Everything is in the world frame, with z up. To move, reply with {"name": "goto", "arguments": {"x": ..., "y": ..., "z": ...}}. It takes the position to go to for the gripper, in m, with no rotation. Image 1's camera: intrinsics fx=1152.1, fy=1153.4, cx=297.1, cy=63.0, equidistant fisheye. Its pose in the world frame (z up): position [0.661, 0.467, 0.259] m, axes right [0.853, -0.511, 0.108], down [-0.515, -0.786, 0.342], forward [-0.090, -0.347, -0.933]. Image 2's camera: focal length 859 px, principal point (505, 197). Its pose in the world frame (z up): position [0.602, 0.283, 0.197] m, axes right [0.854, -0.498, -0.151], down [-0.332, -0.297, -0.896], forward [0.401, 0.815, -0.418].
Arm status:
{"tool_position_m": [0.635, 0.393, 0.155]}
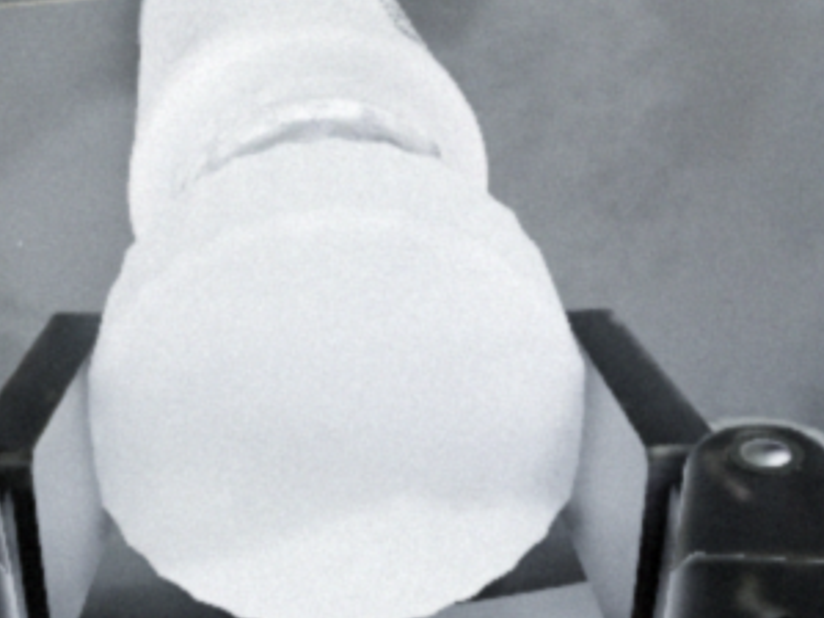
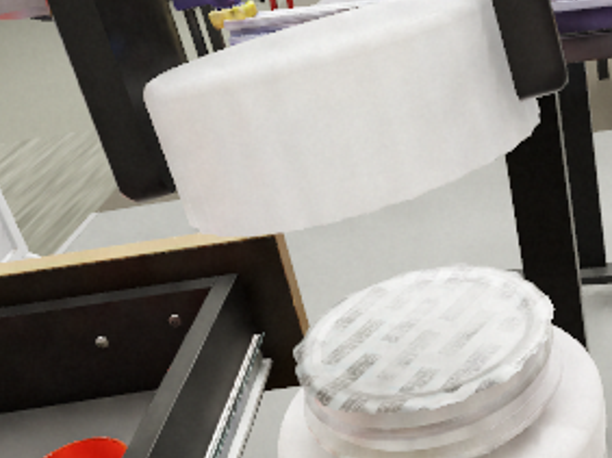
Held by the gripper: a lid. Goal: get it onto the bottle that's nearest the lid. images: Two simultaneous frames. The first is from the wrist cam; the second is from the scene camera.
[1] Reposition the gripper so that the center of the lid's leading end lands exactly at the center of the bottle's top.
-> {"name": "goto", "arguments": {"x": 0.636, "y": 0.390, "z": 0.127}}
